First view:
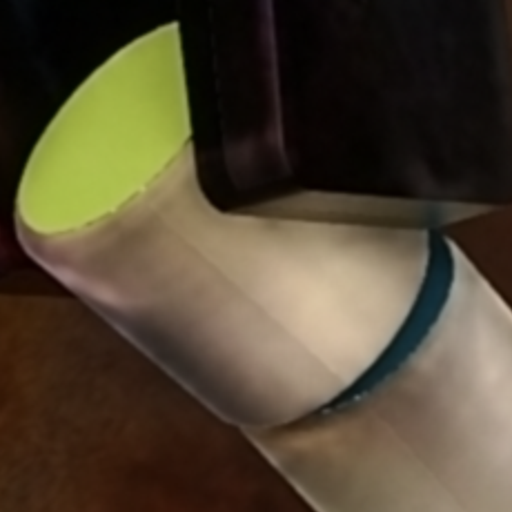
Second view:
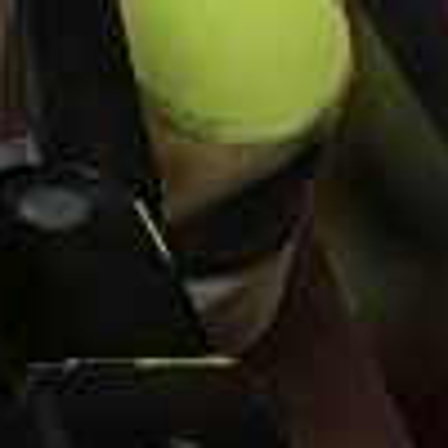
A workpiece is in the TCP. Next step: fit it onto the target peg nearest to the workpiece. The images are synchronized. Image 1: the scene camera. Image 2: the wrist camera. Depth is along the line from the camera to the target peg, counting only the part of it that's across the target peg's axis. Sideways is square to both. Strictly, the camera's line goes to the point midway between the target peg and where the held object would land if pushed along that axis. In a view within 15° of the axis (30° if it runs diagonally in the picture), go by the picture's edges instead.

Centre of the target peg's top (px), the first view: [335, 324]
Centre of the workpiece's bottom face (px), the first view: [321, 313]
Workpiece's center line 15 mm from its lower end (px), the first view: [165, 172]
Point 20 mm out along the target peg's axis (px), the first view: [153, 119]
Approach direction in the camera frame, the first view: [0.57, 0.63, 0.53]
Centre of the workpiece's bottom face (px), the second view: [191, 159]
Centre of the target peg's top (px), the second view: [193, 175]
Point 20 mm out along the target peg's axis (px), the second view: [213, 54]
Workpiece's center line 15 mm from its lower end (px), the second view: [223, 61]
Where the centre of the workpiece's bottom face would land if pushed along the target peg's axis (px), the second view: [190, 169]
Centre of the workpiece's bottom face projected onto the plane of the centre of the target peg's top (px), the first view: [336, 330]
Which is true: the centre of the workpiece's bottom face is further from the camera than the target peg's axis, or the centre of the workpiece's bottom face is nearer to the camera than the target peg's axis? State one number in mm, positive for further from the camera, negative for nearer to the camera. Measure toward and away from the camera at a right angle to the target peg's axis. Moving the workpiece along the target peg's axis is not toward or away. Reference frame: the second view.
+0.5
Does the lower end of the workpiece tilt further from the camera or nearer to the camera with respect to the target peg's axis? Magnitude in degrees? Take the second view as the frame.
Nearer, 4°
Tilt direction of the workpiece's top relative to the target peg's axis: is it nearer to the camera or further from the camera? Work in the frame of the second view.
Further
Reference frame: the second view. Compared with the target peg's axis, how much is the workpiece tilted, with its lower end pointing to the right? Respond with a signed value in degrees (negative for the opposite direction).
-4
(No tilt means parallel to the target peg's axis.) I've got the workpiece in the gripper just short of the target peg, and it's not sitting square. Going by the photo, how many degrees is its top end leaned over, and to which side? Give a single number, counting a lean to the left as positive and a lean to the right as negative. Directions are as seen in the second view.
-4°
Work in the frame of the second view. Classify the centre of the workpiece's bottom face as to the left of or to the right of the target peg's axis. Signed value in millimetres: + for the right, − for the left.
-0.3
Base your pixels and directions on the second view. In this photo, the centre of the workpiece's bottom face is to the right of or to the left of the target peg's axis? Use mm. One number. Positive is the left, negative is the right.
+0.3
